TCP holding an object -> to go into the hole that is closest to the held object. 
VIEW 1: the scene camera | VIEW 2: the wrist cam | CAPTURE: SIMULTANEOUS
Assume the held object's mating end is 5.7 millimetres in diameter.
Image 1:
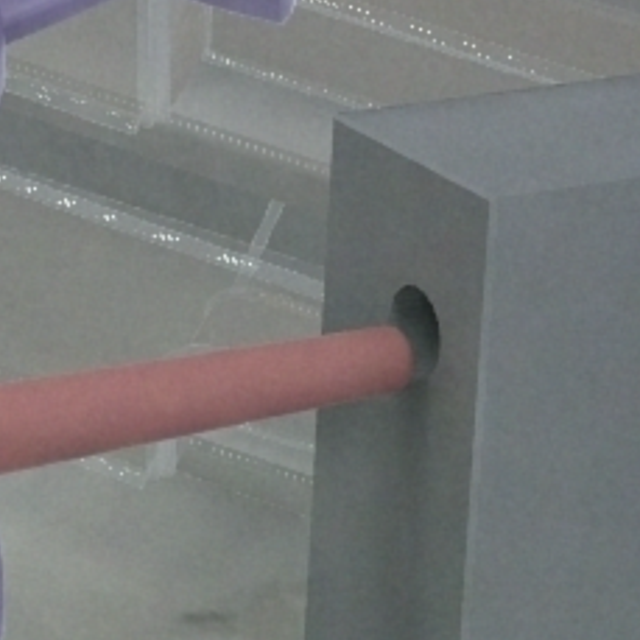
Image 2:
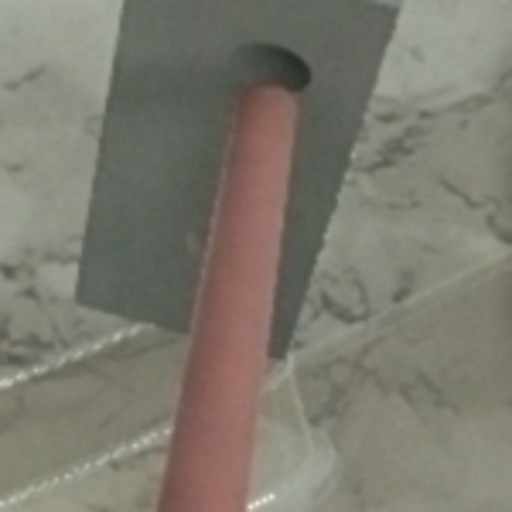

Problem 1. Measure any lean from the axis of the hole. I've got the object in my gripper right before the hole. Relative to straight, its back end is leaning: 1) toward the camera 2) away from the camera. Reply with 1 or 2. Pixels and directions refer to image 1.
1
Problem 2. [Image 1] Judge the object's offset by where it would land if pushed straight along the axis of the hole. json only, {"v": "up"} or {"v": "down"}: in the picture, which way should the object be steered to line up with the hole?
{"v": "up"}
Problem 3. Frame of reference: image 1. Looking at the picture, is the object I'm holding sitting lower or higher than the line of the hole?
lower
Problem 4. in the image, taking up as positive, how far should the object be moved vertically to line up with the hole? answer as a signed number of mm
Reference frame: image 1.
+1.5 mm
